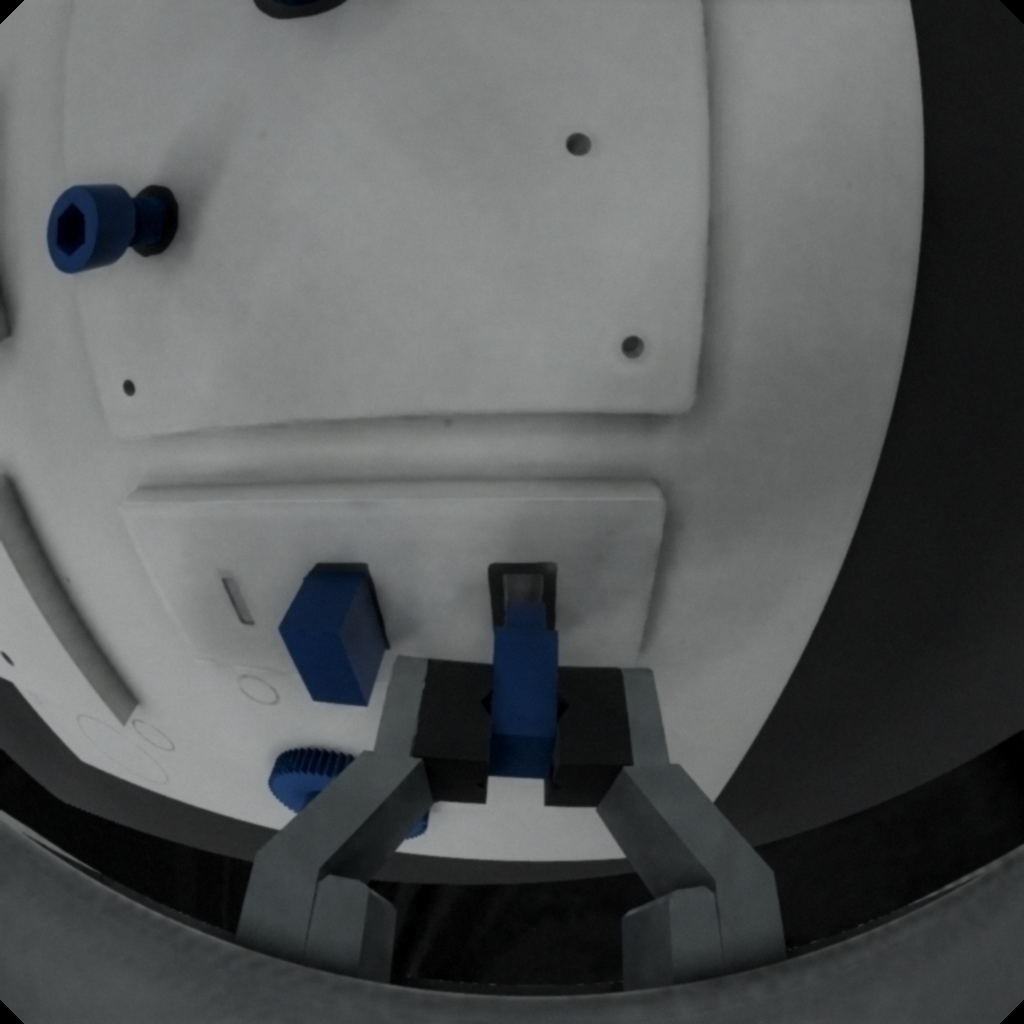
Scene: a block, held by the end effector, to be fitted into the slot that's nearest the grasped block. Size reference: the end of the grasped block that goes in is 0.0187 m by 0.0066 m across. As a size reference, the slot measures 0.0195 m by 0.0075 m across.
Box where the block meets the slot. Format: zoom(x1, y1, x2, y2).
zoom(360, 500, 720, 860)
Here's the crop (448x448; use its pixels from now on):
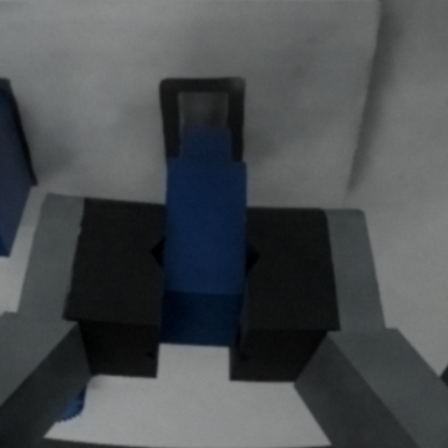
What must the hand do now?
Swing the block's tail end 9° further from the camera, pivoting on its leading end. Turn it 5° anticlockwise, as seen from its tail end. Then slide it straight in.
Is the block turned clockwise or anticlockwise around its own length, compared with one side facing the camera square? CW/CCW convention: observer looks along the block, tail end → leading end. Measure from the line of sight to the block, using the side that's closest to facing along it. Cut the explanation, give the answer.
Clockwise
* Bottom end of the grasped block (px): (201, 178)
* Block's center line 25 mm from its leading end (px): (199, 310)
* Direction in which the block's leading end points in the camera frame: [0.02, -0.38, 0.92]
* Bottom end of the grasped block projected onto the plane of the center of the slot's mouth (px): (202, 138)
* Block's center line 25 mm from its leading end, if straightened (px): (196, 329)
